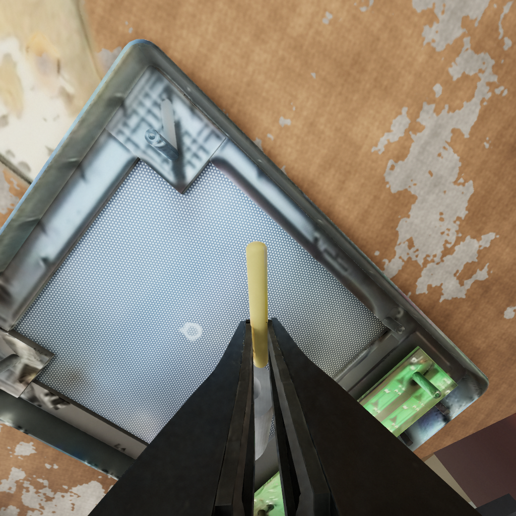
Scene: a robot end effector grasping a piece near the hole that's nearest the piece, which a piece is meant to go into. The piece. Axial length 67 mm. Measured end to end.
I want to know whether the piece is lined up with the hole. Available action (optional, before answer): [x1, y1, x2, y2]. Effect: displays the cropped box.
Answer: [190, 290, 320, 420]
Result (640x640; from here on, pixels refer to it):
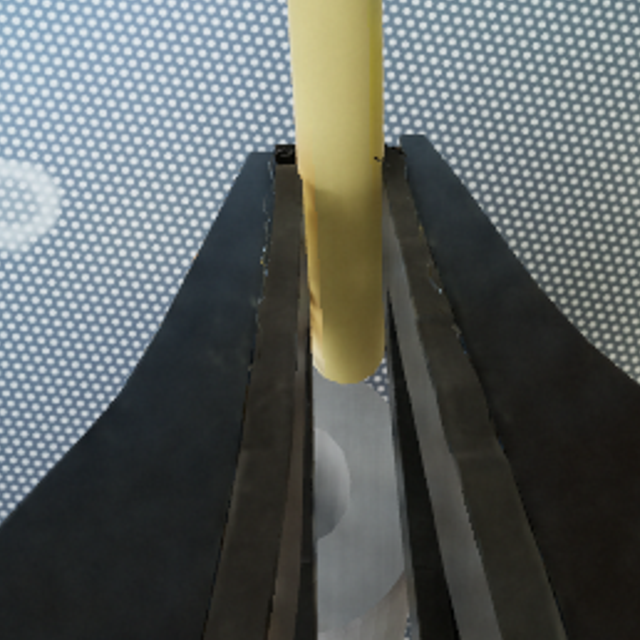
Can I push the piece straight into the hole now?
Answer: No. Swing the piece's back end 5.3 degrees to the right, pivoting on its leading end. Shift the piece 4.7 mm to the left and 3.5 mm nearer to the camera. Then push it straight in.
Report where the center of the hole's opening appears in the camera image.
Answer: (293, 480)
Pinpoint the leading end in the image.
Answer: (347, 359)
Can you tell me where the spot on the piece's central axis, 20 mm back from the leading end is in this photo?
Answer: (342, 224)
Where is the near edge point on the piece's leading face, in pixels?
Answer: (345, 393)
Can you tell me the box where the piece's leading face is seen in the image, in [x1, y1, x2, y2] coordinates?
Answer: [313, 329, 381, 392]
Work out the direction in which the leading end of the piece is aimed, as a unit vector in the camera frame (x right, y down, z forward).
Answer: [0.03, 0.90, 0.44]
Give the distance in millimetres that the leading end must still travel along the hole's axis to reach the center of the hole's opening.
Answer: 15.7 mm
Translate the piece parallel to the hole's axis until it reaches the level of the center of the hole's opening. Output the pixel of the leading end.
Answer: (337, 453)
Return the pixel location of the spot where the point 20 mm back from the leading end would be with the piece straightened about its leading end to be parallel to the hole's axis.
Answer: (362, 221)
